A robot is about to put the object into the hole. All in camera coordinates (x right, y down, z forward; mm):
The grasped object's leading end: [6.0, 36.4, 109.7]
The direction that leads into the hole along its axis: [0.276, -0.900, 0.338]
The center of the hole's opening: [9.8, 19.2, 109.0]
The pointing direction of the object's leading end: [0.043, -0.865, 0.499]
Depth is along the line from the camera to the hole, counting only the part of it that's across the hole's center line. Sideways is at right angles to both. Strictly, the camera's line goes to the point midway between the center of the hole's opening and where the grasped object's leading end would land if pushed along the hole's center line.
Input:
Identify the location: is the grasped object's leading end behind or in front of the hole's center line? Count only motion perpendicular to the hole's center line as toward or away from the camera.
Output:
Behind
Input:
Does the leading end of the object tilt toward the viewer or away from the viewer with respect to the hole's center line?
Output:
Away
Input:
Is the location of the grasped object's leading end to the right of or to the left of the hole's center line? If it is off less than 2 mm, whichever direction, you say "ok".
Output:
ok
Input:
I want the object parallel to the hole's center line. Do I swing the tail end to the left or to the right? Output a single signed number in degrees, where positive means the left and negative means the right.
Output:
14
